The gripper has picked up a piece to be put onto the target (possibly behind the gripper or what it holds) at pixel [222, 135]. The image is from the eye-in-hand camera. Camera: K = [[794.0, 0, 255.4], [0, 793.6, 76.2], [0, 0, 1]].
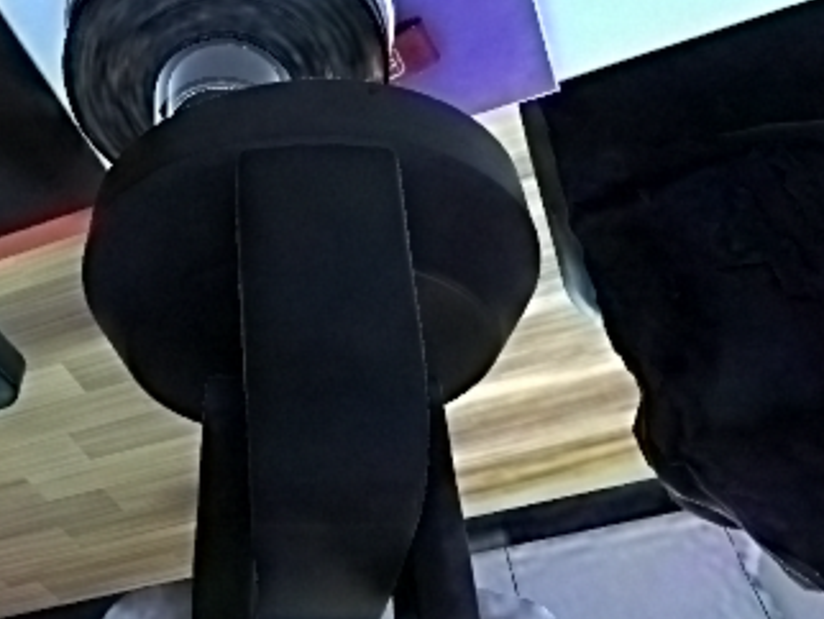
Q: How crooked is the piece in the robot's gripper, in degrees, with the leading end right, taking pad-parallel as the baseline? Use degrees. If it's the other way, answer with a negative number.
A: -1
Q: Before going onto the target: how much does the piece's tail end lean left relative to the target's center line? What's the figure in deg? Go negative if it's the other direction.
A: -1
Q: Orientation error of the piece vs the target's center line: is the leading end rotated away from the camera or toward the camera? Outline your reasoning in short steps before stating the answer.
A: Leading end at (305, 232)
50 mm back along its center line: (326, 537)
If it were straight, that would be at (321, 507)
The difference has a component of 34.7 px away from the camera
At about 4.14 px/mm, that's 34.7 / 4.14 = 8.4 mm
Its tail end leans asin(8.4 / 50) = 10° that way, so its leading end points toward the camera
=> toward
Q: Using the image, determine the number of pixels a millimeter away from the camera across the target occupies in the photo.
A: 3.8
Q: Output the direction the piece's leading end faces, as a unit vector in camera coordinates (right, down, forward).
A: [-0.01, -0.67, 0.74]
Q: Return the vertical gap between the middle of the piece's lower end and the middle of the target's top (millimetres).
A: 27.9 mm
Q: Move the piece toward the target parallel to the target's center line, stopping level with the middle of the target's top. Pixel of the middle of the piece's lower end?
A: (300, 139)
